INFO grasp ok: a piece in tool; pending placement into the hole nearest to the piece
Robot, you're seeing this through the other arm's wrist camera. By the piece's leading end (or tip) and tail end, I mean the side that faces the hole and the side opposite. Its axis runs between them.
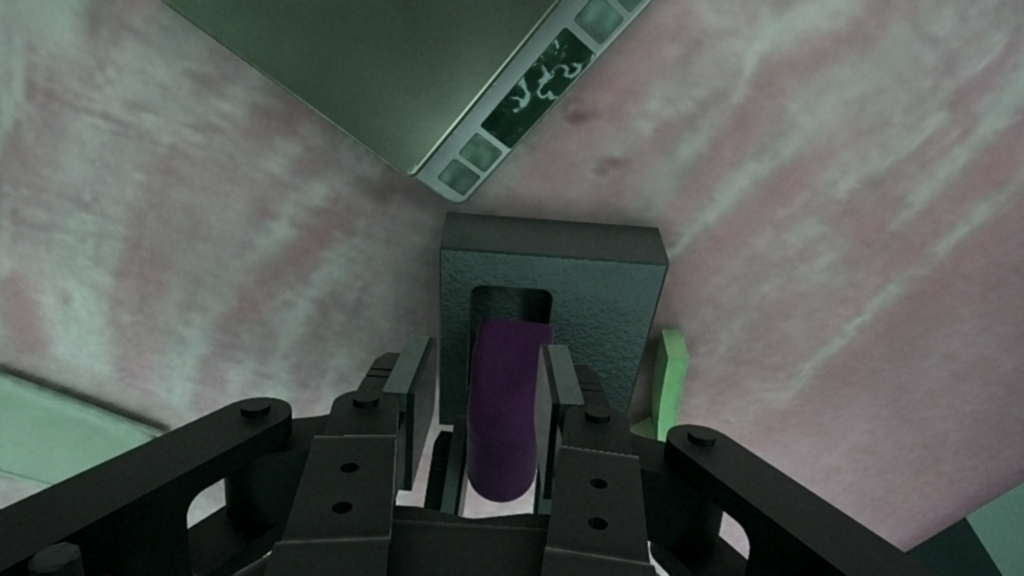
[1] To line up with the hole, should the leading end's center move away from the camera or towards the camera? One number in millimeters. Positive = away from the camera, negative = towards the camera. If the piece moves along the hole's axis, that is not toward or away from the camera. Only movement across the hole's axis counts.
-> -4.9
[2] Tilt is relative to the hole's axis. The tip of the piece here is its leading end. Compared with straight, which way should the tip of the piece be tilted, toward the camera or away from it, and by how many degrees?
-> Away from the camera, 4°
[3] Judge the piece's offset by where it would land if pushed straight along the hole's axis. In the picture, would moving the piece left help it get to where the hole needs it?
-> Yes
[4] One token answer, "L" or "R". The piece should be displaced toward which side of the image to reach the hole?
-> L
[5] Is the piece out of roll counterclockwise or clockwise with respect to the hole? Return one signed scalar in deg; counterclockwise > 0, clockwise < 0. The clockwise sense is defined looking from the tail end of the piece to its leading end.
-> 1
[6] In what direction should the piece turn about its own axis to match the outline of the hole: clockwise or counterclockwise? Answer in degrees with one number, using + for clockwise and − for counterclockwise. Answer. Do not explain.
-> 1
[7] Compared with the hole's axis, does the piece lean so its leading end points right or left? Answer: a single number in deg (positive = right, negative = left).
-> 5
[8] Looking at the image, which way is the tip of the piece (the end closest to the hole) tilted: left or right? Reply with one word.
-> right
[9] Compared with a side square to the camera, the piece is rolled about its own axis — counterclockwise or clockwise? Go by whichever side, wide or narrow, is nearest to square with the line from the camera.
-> counterclockwise
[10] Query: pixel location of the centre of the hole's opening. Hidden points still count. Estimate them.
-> (506, 353)
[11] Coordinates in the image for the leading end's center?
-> (512, 377)
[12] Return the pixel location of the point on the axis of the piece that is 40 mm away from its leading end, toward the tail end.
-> (499, 465)
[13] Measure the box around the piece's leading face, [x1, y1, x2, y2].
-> [477, 315, 555, 429]
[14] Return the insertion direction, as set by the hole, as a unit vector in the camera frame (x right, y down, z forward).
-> [0.02, -0.61, 0.80]
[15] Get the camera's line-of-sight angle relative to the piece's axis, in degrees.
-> 50°
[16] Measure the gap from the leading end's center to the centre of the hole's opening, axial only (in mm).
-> 8.1 mm
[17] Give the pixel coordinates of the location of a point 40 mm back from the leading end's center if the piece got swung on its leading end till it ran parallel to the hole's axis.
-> (510, 461)
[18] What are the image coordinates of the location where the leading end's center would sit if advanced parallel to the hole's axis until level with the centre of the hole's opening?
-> (513, 362)
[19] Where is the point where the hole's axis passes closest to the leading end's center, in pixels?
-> (505, 367)
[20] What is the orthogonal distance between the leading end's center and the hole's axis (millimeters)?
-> 5.7 mm
